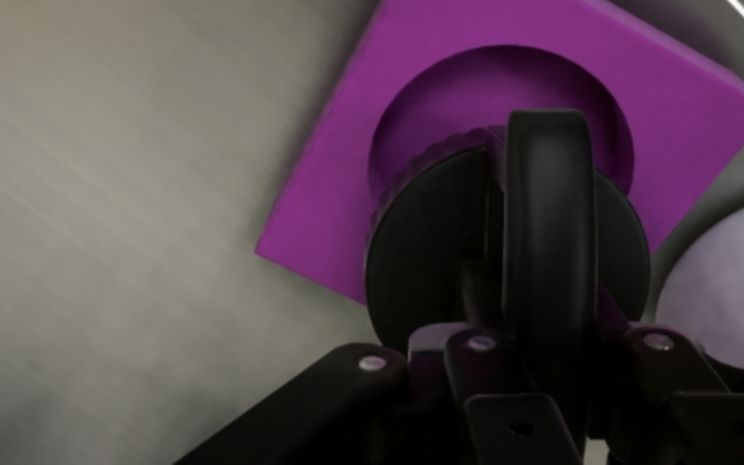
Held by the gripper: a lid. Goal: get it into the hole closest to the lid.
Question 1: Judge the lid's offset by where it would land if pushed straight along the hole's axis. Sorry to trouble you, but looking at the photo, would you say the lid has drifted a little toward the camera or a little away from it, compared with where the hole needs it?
away
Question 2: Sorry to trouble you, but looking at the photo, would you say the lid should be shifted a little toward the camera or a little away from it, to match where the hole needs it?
toward
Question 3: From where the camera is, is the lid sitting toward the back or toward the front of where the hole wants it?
back
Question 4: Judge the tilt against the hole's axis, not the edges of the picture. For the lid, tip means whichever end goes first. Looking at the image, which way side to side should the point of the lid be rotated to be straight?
Right
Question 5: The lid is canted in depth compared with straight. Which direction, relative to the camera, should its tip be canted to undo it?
Toward the camera
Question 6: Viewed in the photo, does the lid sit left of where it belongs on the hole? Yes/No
Yes
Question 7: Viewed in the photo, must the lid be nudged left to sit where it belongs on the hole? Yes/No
No
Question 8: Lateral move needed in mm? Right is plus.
4.3 mm
